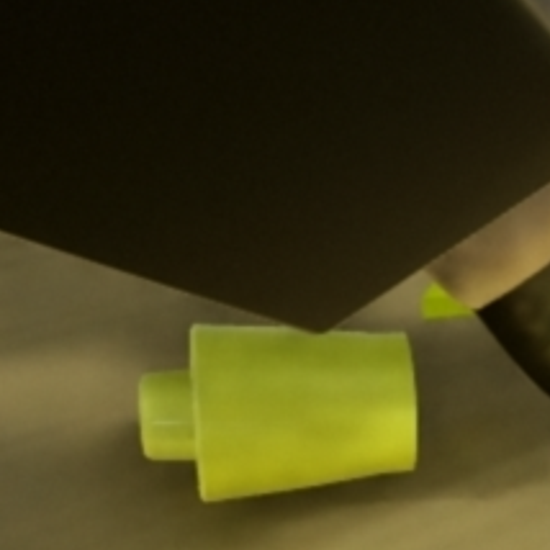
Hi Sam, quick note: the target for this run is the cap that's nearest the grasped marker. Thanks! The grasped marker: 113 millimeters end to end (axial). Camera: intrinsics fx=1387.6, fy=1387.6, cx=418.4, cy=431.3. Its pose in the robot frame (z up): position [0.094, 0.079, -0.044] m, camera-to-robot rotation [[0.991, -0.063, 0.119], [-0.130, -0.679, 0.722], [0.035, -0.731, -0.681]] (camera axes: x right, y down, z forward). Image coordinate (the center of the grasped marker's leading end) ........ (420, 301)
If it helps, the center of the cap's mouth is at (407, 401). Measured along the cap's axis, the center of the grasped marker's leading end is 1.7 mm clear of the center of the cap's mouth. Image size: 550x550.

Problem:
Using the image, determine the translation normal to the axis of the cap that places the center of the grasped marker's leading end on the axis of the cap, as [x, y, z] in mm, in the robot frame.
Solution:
[0.0, -4.8, -9.7]

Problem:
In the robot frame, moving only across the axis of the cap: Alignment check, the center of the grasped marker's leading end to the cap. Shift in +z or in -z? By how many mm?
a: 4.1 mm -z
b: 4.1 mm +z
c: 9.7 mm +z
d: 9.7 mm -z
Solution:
d

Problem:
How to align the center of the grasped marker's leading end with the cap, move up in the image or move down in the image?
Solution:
down

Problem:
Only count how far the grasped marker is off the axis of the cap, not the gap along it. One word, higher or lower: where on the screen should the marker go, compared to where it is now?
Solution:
lower

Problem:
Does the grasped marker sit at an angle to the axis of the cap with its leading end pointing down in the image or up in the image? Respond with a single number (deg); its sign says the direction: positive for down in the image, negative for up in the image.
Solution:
+2

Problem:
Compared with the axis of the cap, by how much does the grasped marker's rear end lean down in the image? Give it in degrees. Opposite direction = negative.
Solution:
-2

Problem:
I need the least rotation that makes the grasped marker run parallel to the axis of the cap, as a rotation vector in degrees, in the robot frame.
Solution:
[0, 3, 0]

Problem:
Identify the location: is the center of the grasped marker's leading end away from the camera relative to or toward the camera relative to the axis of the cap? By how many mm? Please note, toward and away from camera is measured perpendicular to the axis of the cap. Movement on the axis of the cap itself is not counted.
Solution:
Unclear from this view: probably between 6.0 mm toward and 4.0 mm away. A closer look or another angle would help.

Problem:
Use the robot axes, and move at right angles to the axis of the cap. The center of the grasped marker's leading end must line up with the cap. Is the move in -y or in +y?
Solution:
-y

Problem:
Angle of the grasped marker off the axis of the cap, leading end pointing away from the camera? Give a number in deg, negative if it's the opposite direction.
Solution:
+1
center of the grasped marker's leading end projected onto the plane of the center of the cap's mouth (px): (404, 302)
